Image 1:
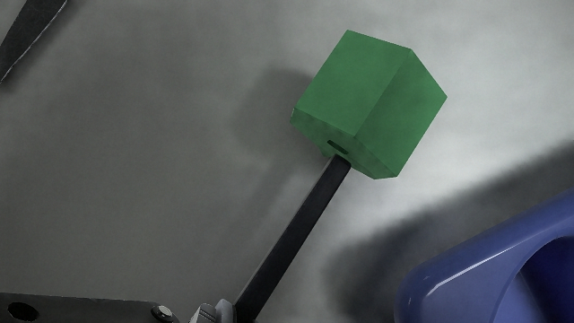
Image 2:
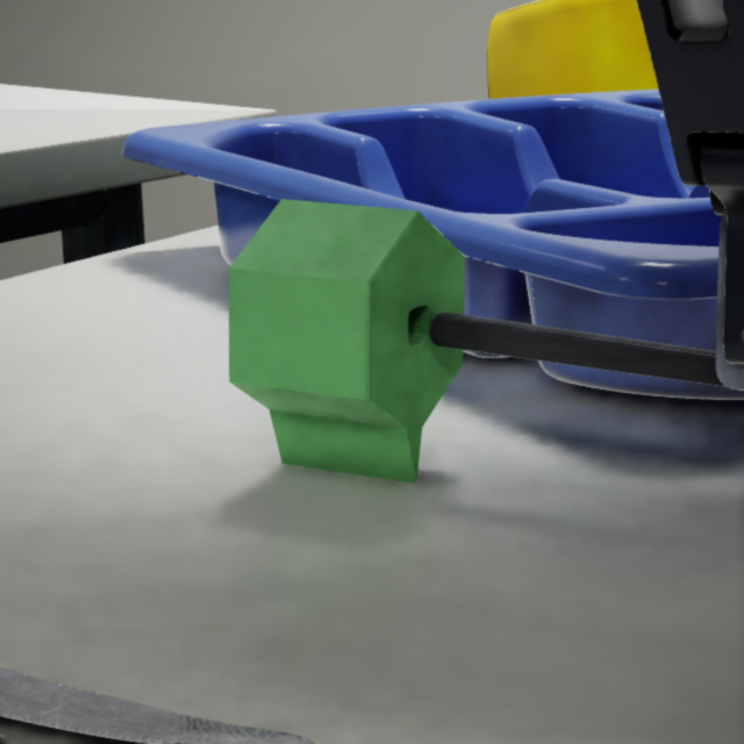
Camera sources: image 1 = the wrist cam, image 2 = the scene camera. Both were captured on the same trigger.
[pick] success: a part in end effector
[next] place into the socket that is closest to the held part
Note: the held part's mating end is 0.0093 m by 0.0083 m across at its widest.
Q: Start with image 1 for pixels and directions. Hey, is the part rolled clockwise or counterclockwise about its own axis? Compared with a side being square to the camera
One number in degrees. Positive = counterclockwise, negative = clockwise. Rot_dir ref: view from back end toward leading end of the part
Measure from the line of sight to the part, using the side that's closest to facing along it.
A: -13
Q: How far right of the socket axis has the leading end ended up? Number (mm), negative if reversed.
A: 4.6
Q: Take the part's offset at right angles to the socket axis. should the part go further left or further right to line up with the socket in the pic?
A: further left
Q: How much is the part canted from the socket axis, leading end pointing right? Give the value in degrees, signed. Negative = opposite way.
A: 0
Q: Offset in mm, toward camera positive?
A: -1.7 mm
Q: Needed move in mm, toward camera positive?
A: 1.7 mm
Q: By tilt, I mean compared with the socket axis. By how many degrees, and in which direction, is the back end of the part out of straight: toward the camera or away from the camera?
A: 2°, away from the camera
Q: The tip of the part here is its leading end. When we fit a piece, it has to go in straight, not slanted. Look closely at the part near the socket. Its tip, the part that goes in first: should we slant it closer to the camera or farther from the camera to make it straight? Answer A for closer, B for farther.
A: B
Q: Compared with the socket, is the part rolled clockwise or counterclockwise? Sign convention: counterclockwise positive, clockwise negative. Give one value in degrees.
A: -6
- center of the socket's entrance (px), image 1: [337, 147]
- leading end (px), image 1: [343, 158]
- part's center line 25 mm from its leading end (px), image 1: [311, 206]
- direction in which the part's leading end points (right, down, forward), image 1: [0.55, -0.83, 0.06]
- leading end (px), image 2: [435, 327]
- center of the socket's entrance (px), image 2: [418, 325]
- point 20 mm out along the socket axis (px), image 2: [492, 333]
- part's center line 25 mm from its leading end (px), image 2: [527, 342]
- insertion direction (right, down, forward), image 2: [-0.87, -0.11, 0.48]
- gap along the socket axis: 2.2 mm
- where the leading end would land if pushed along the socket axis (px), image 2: [427, 326]
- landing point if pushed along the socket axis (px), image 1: [346, 154]
